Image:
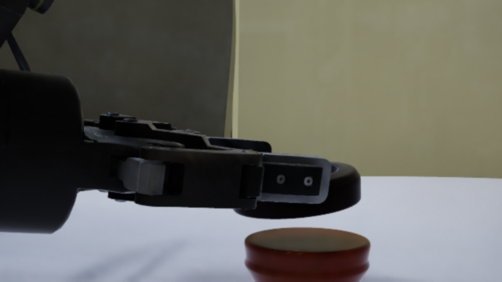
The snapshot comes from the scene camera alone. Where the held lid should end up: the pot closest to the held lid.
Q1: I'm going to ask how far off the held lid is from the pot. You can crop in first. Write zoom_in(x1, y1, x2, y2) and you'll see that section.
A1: zoom_in(140, 32, 390, 282)
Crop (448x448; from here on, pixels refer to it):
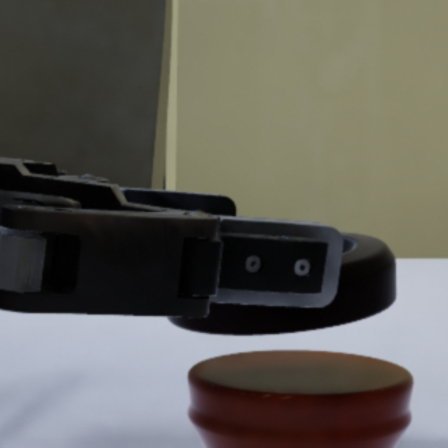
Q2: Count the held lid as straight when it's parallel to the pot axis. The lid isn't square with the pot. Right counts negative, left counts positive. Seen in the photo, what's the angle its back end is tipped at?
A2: 6°
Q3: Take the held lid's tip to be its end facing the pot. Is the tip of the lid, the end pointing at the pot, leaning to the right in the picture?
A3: Yes
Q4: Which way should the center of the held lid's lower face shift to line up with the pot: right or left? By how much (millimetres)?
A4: 5.8 mm right
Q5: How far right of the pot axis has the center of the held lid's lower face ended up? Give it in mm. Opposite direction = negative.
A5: -5.8
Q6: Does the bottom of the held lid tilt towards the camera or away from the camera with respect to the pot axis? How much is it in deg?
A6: 2° away
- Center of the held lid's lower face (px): [281, 308]
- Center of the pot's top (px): [300, 370]
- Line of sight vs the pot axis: 78°
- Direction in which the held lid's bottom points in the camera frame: [0.09, 0.98, 0.16]
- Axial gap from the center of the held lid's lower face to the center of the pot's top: 18.7 mm
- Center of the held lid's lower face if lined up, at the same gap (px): [301, 306]
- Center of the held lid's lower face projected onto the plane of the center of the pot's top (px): [280, 373]
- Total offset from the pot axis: 7.0 mm
